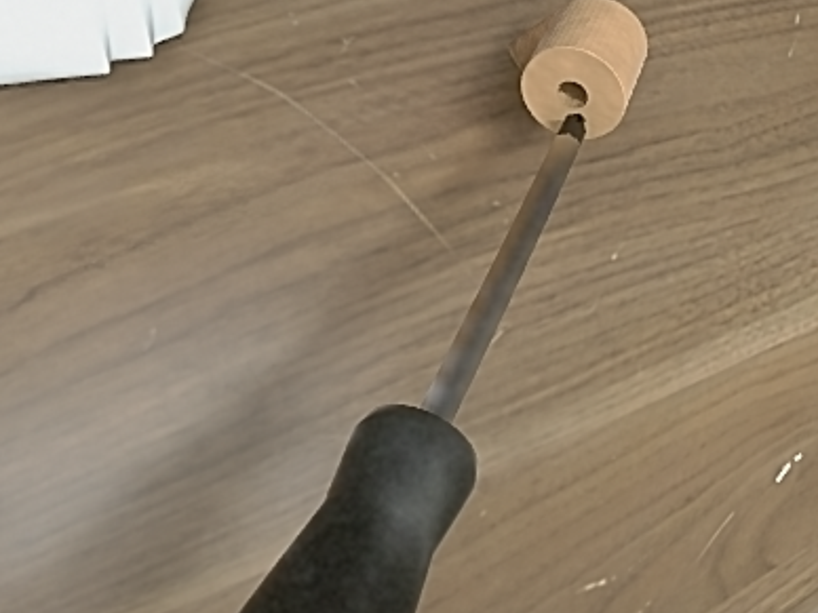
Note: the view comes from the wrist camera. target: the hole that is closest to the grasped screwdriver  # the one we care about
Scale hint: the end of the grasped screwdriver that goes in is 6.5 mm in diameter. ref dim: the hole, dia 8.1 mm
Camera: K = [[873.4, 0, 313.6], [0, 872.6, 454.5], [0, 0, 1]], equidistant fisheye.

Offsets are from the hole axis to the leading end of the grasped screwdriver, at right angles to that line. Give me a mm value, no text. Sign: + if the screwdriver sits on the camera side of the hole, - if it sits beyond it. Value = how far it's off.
-5

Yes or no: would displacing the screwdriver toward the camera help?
Yes

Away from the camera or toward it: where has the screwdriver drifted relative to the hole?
Away from it

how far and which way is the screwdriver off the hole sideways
4 mm right
